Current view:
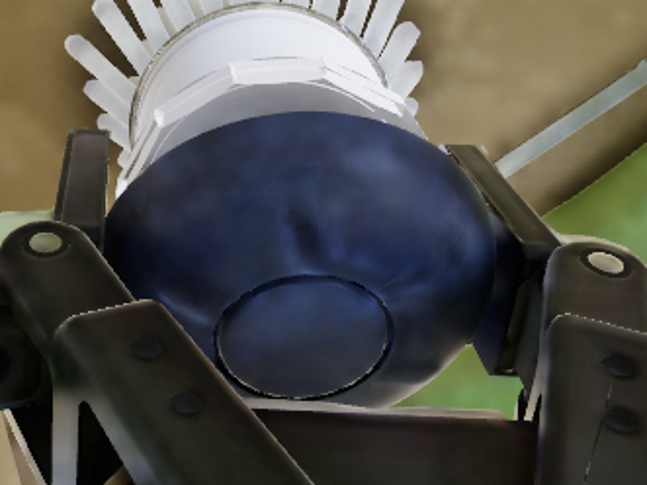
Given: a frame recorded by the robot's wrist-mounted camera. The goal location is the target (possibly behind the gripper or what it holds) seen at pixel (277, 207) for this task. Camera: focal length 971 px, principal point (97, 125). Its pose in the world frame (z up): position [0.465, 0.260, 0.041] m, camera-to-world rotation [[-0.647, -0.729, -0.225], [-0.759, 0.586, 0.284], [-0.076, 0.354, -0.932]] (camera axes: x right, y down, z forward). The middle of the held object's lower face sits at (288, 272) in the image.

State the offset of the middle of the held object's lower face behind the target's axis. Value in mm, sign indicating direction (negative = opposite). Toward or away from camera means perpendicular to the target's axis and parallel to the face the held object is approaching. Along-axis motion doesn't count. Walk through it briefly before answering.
Leading end at (288, 272), target at (277, 207)
Gap along the axis ≈ 15.3 mm
Pushed straight on, it lands at (278, 226)
Its miss has a component of 18.6 px away from the viewer
Scale that way ≈ 5.5 px/mm
Offset = 18.6 / 5.5 = 3.4 mm
Final answer: 3.4
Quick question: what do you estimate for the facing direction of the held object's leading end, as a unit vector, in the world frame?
[0.22, -0.12, -0.97]
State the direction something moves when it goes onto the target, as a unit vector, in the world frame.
[0.00, 0.00, -1.00]
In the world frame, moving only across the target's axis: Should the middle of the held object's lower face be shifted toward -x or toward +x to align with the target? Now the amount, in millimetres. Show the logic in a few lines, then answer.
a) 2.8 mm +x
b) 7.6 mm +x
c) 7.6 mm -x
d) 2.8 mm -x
Move to the right ≈ 0.5 mm, along [-0.43, -0.90, 0.00]
Move away from the viewer ≈ -3.4 mm, along [-0.90, 0.43, 0.00]
x: 0.5 × -0.43 + -3.4 × -0.9 = 2.8 mm
Final answer: a
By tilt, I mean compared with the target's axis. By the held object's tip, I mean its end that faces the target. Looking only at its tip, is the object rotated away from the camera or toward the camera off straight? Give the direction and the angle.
Toward the camera, 14°
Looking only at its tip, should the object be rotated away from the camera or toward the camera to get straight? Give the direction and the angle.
Away from the camera, 14°
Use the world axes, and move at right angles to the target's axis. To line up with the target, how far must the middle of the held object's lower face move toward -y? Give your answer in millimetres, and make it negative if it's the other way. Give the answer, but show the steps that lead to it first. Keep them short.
Move to the right ≈ 0.5 mm, along [-0.43, -0.90, 0.00]
Move away from the viewer ≈ -3.4 mm, along [-0.90, 0.43, 0.00]
y: 0.5 × -0.9 + -3.4 × 0.43 = -1.9 mm
Final answer: 1.9
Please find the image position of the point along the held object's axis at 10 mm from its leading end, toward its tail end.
(298, 321)
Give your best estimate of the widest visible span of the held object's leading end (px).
403
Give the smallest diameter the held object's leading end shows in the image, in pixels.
290
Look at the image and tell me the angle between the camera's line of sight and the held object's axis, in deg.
44
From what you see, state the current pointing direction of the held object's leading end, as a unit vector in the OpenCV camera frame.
[0.02, -0.57, 0.82]
